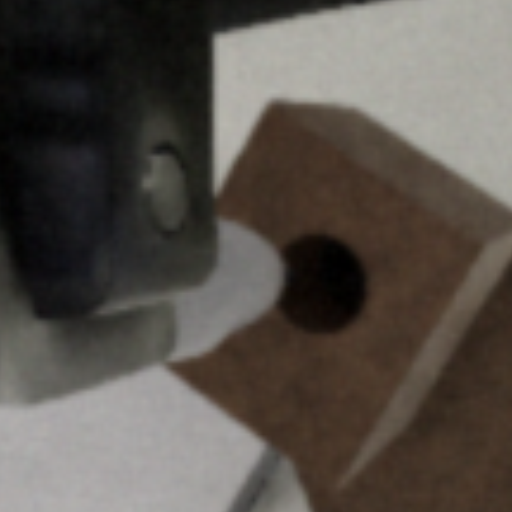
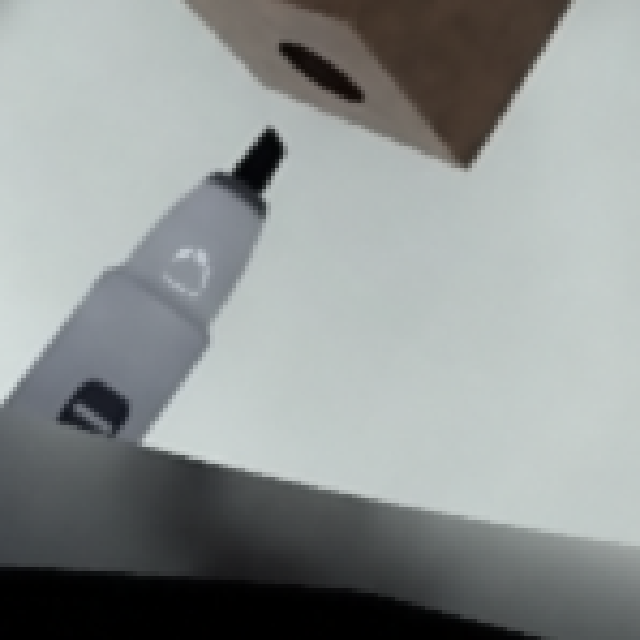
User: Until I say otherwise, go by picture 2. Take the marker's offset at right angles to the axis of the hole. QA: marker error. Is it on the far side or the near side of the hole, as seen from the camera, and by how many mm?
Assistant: Near side, 3.0 mm

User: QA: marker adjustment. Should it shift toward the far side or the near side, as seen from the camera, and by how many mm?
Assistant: Far side, 3.0 mm

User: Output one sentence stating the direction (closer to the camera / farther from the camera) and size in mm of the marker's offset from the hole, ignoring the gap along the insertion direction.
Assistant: The marker is 3.0 mm closer to the camera.

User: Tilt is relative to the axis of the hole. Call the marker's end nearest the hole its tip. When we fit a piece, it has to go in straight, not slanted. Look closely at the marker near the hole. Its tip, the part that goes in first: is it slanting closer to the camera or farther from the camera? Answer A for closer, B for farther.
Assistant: B

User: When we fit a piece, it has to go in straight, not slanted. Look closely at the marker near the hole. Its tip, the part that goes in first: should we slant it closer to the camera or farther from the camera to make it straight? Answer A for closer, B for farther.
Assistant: A
